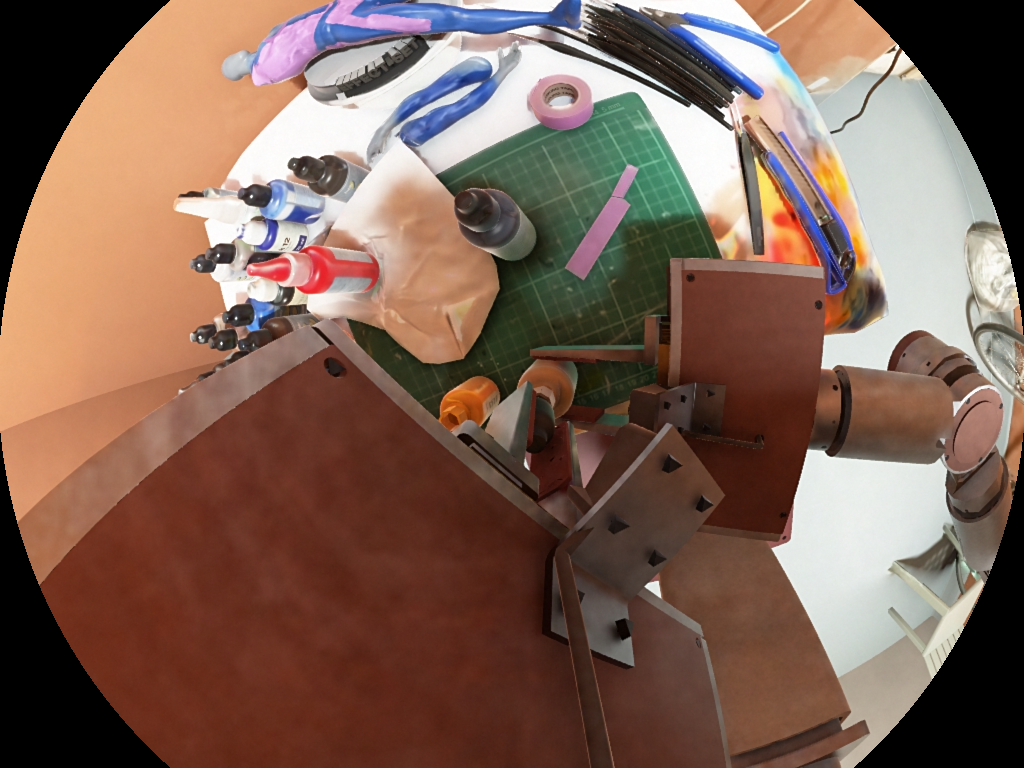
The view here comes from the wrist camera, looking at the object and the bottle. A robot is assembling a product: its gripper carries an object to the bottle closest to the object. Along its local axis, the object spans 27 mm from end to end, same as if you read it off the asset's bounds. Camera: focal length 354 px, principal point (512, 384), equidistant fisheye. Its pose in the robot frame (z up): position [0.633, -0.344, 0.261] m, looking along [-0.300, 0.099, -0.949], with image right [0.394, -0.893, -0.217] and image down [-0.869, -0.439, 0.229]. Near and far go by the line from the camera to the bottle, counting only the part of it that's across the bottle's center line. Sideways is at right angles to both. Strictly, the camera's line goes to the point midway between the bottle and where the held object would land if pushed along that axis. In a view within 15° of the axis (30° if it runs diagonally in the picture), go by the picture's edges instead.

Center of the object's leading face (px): (533, 415)
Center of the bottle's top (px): (538, 406)
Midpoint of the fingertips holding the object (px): (533, 418)
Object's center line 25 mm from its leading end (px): (534, 441)
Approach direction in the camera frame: [0.22, -0.23, 0.95]
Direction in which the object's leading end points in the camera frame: [0.05, -0.36, 0.93]
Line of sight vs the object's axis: 26.1°
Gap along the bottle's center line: 15.8 mm
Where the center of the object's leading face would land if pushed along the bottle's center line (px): (538, 405)
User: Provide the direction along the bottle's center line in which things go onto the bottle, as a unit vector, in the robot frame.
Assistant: [0.00, 0.00, -1.00]
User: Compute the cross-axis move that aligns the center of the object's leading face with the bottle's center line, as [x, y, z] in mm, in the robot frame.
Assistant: [-0.4, 0.1, 0.0]
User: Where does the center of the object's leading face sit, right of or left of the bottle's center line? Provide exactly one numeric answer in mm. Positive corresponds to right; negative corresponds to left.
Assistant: 0.0
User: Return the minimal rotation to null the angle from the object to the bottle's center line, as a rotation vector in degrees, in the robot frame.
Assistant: [-12, 3, 0]
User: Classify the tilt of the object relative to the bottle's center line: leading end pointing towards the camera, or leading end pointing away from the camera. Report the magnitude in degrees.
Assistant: Towards, 2.9°
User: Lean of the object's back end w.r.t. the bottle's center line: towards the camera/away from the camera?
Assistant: Away
